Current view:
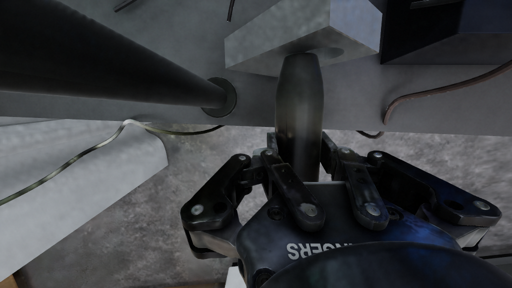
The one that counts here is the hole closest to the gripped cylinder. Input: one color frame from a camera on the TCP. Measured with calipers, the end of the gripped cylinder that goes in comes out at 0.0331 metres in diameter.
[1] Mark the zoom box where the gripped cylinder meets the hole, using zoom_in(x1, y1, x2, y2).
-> zoom_in(190, 10, 390, 210)
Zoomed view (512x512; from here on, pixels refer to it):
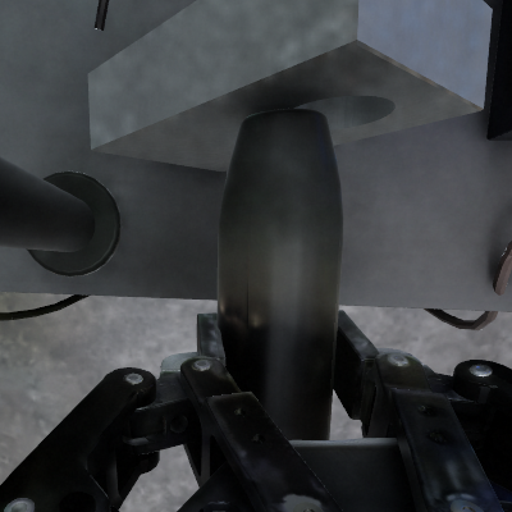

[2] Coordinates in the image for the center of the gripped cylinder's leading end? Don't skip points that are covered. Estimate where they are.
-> (283, 116)

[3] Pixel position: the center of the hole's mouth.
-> (336, 115)

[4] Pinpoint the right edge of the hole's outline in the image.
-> (394, 109)

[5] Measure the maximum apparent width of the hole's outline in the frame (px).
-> 115 px

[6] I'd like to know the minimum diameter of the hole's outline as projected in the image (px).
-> 32 px

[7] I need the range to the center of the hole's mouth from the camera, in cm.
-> 17.3 cm

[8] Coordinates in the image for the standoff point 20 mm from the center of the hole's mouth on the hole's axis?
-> (333, 180)

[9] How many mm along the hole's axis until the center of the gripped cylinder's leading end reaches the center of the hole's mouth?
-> 3.2 mm

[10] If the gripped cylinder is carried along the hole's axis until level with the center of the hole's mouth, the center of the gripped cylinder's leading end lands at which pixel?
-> (283, 105)

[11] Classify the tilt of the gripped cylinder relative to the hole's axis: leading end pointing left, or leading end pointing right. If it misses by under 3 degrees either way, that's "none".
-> none

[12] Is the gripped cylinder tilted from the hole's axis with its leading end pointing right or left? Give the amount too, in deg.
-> Right, 1 degree

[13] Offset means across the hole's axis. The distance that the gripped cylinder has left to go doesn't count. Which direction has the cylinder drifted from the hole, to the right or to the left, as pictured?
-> It has drifted to the left.

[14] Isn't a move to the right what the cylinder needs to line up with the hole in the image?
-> Yes

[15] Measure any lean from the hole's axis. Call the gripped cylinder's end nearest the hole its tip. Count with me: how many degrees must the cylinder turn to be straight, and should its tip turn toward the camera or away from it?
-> 6 degrees, away from the camera.

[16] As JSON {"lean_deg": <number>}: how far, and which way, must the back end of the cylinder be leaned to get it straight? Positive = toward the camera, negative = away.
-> {"lean_deg": 6}

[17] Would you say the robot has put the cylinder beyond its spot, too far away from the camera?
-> No
